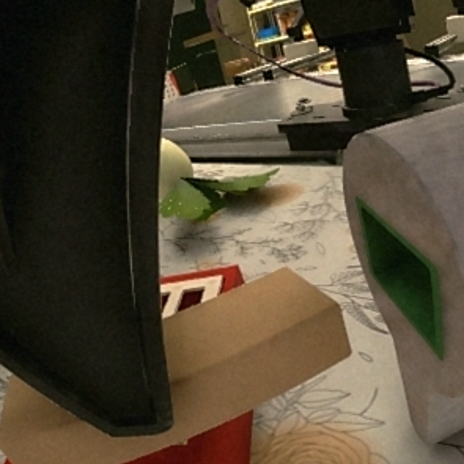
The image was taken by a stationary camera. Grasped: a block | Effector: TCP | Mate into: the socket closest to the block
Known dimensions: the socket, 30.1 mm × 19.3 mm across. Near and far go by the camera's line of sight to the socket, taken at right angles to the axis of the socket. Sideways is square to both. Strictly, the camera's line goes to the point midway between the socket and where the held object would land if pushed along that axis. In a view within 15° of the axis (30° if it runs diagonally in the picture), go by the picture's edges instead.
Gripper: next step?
Tilt the block's tail end 7.4° toward the top of the picture and 13.2° away from the viewer, pivoting on its leading end. Twist it 5.0° clockwise, as seen from its tail end. Shift the block 16 mm toward the viewer. Then push it straight in.

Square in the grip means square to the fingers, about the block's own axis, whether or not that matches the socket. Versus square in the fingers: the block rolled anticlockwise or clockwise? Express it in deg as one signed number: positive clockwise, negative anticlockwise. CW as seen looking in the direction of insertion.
3.6

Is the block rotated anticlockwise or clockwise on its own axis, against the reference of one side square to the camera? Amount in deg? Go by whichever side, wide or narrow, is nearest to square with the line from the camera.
35.3° clockwise

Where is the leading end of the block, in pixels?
(318, 307)

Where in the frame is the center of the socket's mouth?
(396, 272)

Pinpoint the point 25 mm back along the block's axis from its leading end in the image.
(219, 354)

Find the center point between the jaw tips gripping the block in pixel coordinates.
(93, 388)

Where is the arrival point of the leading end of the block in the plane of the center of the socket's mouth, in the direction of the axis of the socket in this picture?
(379, 283)
